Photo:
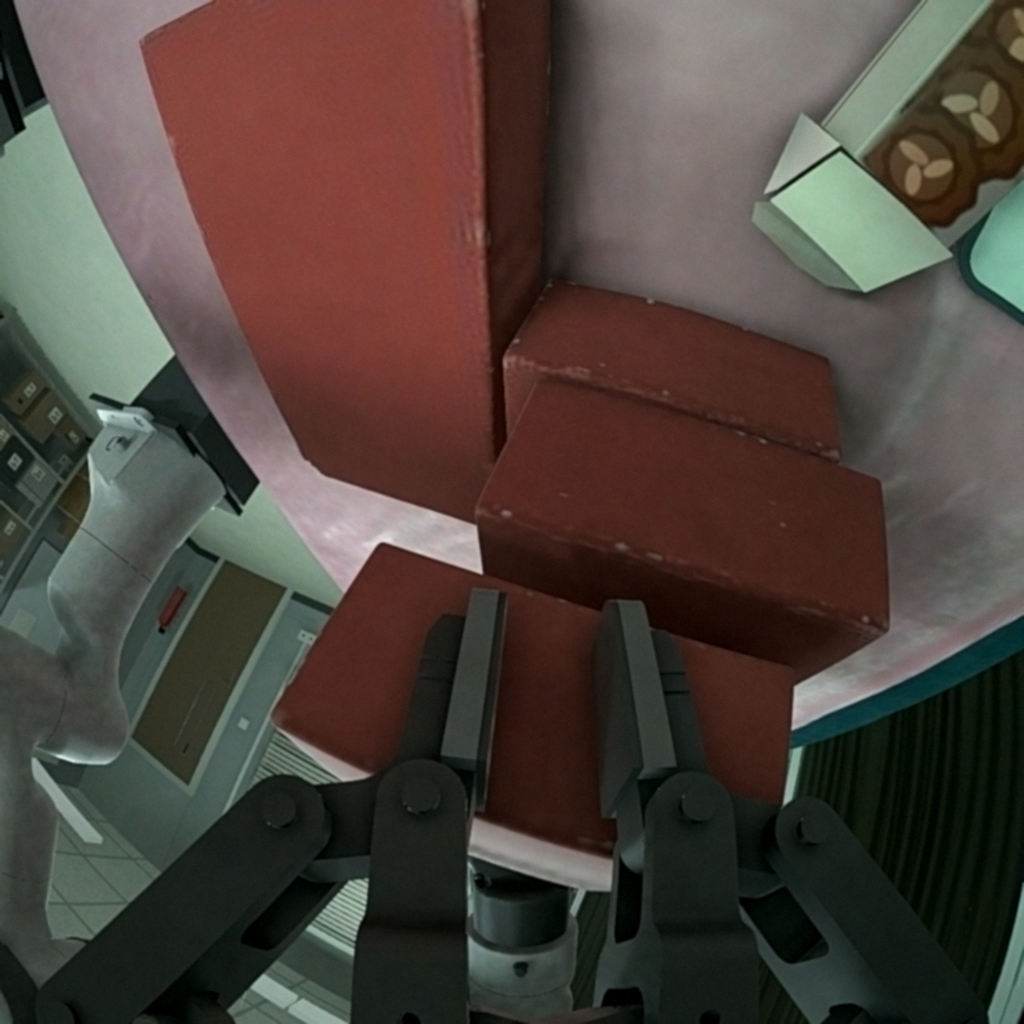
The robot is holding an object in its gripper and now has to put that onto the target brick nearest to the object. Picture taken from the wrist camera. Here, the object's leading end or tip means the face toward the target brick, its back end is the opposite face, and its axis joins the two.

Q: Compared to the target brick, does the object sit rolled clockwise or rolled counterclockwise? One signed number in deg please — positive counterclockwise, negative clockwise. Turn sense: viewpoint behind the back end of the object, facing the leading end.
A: 0
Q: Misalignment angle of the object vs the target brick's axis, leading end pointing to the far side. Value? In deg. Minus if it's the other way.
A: 10
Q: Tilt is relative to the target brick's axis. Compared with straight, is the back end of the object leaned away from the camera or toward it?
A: Toward the camera
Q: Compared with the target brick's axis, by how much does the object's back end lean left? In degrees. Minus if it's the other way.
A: -1
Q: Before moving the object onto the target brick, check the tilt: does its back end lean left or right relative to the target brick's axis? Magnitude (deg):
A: 1° right
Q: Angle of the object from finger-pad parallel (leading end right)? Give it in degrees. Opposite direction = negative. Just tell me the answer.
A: 16
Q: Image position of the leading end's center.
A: [545, 744]
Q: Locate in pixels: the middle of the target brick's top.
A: [613, 686]
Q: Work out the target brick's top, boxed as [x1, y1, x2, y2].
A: [457, 505, 893, 748]
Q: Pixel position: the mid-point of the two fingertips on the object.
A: [551, 652]
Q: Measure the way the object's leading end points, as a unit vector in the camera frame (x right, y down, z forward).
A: [0.33, -0.69, 0.64]
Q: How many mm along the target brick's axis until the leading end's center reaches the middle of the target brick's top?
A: 34.9 mm
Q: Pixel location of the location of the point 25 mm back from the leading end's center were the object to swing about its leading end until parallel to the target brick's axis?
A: [526, 796]
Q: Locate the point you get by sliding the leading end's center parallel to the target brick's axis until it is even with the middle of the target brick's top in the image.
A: [569, 673]
